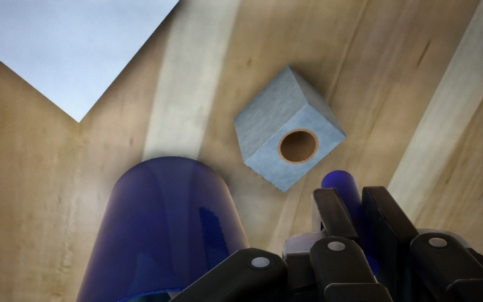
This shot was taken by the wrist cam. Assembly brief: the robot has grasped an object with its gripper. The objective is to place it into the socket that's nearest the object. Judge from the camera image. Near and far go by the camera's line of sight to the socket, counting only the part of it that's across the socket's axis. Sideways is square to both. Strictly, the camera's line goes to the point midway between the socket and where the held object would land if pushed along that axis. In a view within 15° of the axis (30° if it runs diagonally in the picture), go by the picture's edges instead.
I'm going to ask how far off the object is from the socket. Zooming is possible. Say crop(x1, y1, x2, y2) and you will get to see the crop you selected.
crop(240, 80, 390, 230)
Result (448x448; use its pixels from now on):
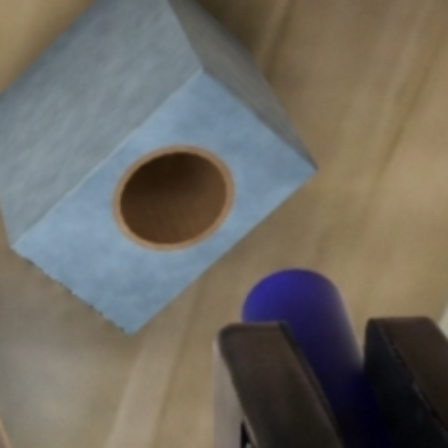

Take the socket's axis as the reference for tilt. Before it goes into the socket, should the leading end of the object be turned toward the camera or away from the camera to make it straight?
toward

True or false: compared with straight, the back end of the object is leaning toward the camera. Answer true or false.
true
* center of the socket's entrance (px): (173, 199)
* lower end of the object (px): (292, 311)
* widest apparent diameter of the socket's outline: 109 px
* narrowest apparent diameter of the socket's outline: 89 px
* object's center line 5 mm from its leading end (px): (298, 332)
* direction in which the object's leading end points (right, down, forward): [0.02, -0.44, 0.90]
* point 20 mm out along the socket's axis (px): (208, 281)
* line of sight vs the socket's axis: 35 deg
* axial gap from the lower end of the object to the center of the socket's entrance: 31 mm
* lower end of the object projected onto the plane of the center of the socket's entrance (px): (227, 178)
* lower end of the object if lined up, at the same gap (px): (230, 334)
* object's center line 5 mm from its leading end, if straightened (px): (304, 336)
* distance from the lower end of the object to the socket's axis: 8 mm
